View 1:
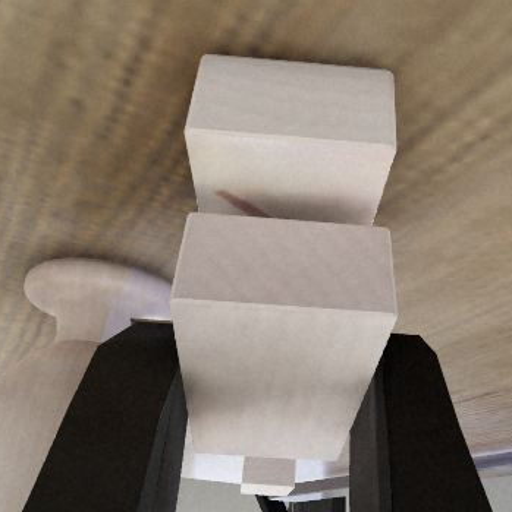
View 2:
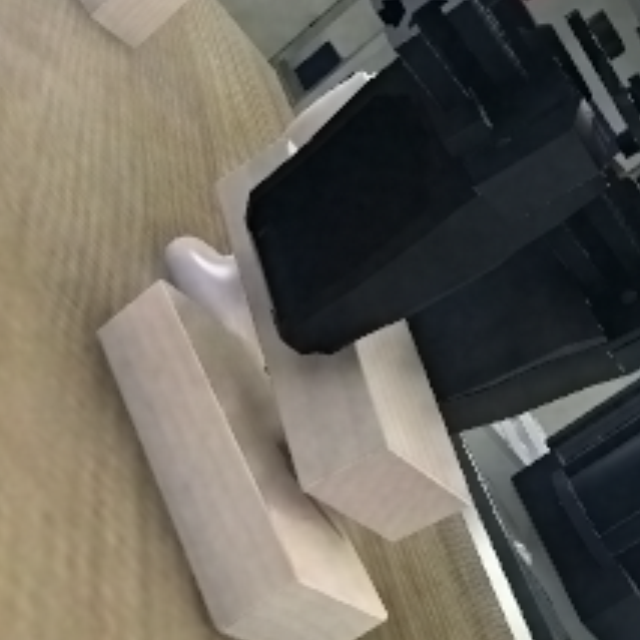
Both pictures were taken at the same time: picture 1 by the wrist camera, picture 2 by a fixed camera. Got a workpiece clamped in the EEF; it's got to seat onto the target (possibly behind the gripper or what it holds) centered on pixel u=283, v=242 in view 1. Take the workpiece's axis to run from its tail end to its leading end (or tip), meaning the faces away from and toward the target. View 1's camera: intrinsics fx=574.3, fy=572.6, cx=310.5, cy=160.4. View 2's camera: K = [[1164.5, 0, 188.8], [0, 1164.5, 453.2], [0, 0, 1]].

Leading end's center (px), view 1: [278, 319]
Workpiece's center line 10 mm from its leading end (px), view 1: [275, 373]
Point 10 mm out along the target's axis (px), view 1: [279, 296]
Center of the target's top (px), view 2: [273, 442]
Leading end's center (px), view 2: [300, 359]
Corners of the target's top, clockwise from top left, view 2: [159, 273], [253, 341], [393, 620], [299, 577]
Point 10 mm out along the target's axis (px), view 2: [322, 406]
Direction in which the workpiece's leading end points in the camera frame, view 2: [-0.79, 0.44, 0.43]
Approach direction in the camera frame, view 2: [-0.76, 0.56, 0.33]
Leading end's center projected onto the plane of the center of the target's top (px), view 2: [250, 396]
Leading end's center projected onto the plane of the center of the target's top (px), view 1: [283, 265]
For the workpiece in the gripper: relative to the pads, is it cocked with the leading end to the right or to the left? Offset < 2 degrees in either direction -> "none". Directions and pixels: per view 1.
none
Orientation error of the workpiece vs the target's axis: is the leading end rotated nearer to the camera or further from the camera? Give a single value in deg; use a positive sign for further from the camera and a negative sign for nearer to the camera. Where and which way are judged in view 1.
9
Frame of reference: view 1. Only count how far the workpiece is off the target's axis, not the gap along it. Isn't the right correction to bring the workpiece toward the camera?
Yes
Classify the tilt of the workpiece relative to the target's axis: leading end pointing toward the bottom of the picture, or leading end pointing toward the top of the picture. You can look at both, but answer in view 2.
Up
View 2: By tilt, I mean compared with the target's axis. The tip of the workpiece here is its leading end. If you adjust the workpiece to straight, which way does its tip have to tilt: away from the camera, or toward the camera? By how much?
Toward the camera, 6 degrees
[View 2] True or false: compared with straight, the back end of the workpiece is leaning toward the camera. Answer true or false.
true
